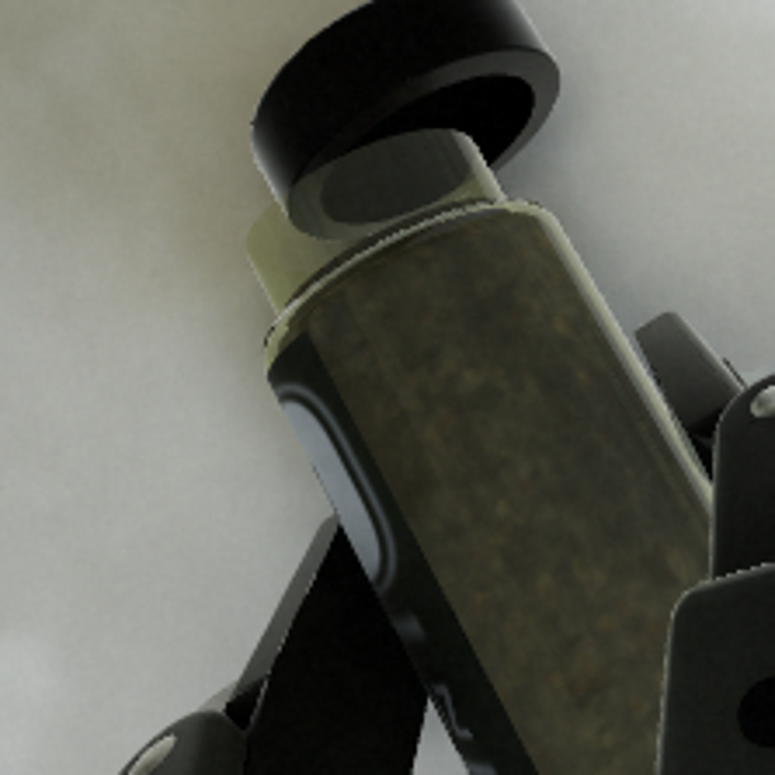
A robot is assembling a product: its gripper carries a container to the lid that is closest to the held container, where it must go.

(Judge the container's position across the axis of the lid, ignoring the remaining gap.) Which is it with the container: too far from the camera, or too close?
Too close to the camera, 4.1 mm.
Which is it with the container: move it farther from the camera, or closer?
Move it farther from the camera, 4.1 mm.
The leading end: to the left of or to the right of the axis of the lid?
Left
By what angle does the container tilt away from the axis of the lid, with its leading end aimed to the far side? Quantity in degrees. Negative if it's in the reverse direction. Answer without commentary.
-1
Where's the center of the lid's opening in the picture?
(431, 156)
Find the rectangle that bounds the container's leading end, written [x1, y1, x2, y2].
[245, 128, 476, 270]
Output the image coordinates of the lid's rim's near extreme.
(409, 102)
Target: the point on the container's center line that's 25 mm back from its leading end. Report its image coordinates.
(452, 361)
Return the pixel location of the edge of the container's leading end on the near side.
(331, 161)
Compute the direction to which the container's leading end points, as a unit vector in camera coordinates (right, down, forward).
[-0.49, -0.86, 0.12]
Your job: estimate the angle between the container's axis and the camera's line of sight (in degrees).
69°
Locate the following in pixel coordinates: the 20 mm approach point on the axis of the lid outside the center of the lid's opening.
(500, 271)
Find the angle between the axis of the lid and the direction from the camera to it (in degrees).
67°
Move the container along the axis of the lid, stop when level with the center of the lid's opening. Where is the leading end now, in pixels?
(355, 185)
